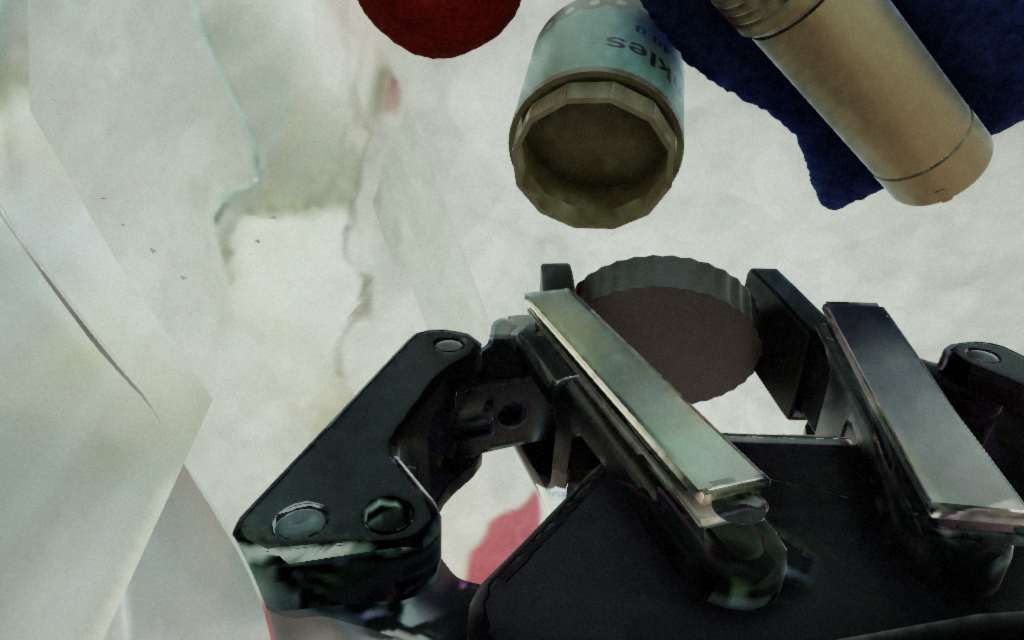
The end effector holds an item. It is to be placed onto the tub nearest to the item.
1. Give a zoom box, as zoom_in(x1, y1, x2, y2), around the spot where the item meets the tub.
zoom_in(420, 50, 910, 540)
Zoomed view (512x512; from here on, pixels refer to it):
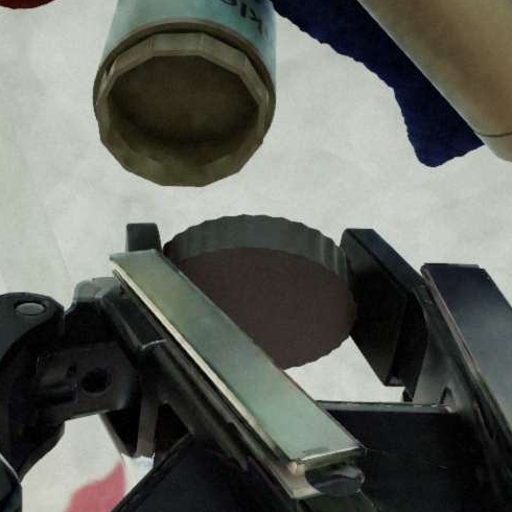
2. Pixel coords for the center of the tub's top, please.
(179, 125)
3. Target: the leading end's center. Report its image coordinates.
(248, 284)
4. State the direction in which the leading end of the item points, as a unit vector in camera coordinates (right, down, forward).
[0.16, -0.77, 0.62]
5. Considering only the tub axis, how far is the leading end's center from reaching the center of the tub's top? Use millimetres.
29.8 mm
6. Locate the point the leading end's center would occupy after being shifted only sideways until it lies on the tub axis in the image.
(166, 209)
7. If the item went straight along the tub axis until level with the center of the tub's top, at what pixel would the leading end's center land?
(252, 200)
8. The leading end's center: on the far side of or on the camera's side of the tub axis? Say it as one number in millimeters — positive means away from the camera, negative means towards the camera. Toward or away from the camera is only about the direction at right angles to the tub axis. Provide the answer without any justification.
23.8
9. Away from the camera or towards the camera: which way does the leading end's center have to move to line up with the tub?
Towards
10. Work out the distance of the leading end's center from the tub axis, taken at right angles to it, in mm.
31.3 mm
